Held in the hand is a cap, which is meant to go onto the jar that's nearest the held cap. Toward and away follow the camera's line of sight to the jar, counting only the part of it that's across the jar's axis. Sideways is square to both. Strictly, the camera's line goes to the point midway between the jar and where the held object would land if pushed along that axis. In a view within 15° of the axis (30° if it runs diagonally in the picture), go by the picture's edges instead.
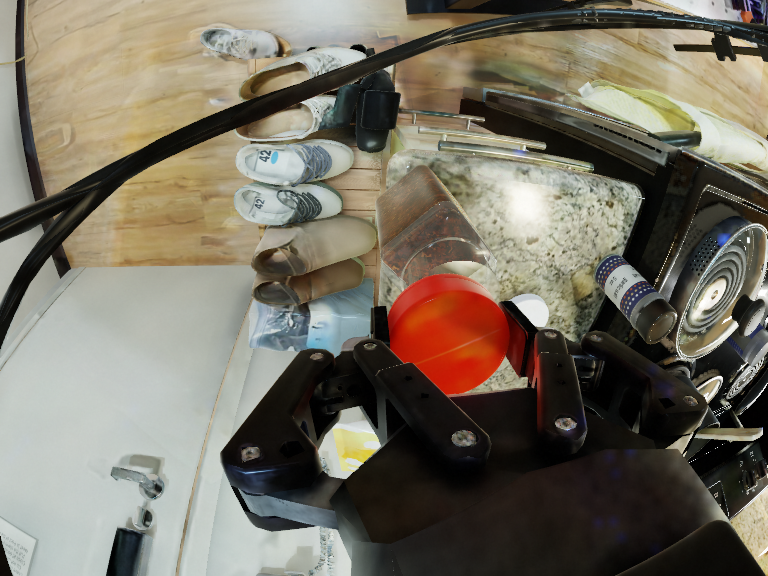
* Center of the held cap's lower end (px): (443, 326)
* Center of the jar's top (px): (454, 302)
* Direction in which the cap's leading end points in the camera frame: [-0.03, -0.37, 0.93]
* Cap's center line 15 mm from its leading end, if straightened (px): (449, 347)
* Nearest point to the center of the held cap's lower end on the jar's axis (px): (461, 319)
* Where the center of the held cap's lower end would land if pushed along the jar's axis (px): (437, 308)
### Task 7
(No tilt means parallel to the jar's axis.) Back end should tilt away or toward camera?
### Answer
away
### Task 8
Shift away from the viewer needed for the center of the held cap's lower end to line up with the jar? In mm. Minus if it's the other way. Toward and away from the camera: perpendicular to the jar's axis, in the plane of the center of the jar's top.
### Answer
-0.3
